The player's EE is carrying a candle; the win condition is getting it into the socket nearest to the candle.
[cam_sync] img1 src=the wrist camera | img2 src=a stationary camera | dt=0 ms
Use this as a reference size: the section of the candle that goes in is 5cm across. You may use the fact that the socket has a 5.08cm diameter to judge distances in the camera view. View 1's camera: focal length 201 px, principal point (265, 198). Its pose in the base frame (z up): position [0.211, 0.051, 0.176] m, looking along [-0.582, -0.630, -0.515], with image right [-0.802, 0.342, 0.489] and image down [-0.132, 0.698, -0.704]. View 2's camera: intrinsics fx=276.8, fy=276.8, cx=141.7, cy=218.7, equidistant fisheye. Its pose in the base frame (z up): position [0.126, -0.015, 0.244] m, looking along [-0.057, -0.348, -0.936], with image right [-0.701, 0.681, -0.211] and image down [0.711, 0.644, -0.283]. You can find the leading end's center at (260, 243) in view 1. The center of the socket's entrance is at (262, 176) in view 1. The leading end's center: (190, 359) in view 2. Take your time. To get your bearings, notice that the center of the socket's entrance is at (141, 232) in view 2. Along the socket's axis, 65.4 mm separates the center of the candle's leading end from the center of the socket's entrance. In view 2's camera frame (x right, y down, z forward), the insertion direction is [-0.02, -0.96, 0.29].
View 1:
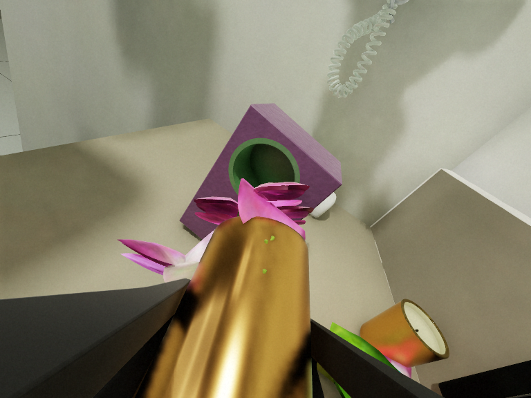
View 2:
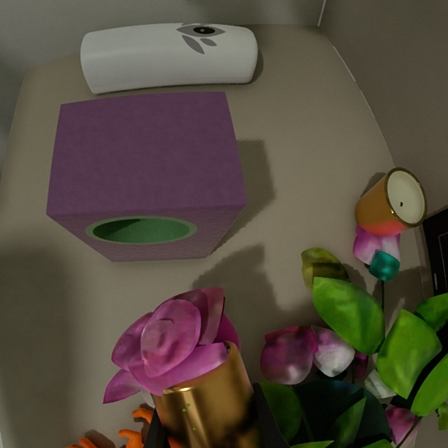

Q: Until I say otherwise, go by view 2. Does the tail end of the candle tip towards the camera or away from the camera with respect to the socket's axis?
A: Away
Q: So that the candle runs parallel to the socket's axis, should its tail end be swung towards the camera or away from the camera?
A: Towards
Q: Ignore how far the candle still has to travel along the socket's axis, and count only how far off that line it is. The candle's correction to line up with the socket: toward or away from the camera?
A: Away
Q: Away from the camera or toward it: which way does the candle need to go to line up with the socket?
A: away
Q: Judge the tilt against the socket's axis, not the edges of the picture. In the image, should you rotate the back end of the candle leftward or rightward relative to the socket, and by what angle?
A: Leftward, 17°
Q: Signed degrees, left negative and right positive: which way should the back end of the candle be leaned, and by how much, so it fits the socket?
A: -17°
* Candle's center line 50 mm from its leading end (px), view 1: (232, 373)
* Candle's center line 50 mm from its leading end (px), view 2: (216, 431)
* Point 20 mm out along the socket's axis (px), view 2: (141, 270)
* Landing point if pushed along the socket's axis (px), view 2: (185, 229)
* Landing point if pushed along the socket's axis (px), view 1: (287, 192)
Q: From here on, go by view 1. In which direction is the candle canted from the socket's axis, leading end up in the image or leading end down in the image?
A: Up
